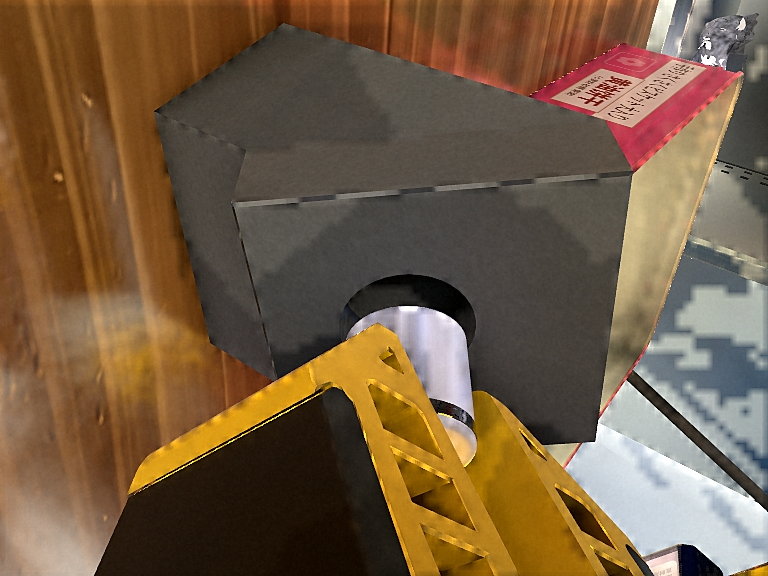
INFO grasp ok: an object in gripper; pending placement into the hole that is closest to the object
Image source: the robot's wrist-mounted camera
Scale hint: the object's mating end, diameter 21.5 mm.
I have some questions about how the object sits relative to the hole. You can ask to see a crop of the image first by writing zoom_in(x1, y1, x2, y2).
zoom_in(260, 190, 520, 450)
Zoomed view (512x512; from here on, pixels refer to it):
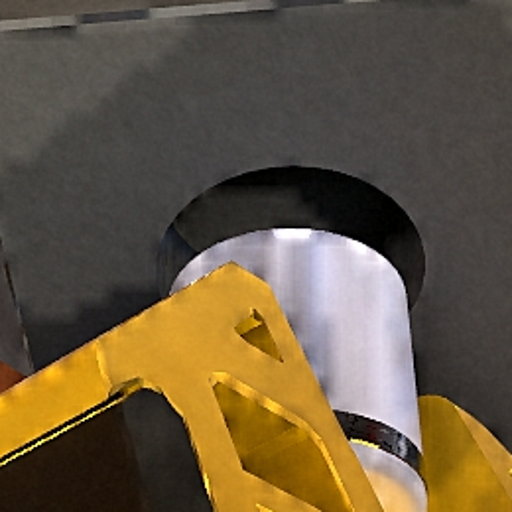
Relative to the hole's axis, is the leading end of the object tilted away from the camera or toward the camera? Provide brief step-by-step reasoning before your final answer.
If it were straight, the object would be seen about 43° from end-on
It's seen about 54° from end-on
Its tail end leans 54 - 43 = 11° away from the camera, so its leading end points toward the camera
Final answer: toward
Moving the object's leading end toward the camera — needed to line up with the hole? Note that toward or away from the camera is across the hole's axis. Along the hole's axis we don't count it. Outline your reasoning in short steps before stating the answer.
Leading end at (287, 298), hole at (290, 273)
Gap along the axis ≈ 5.4 mm
Pushed straight in, it lands at (285, 259)
Its miss has a component of 13.5 px toward the camera
Scale that way ≈ 7.96 px/mm
Offset = 13.5 / 7.96 = 1.7 mm
Final answer: no
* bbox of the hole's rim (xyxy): [156, 166, 425, 367]
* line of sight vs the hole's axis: 42 deg
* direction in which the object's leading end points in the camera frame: [-0.01, -0.76, 0.65]
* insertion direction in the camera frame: [-0.01, -0.62, 0.78]
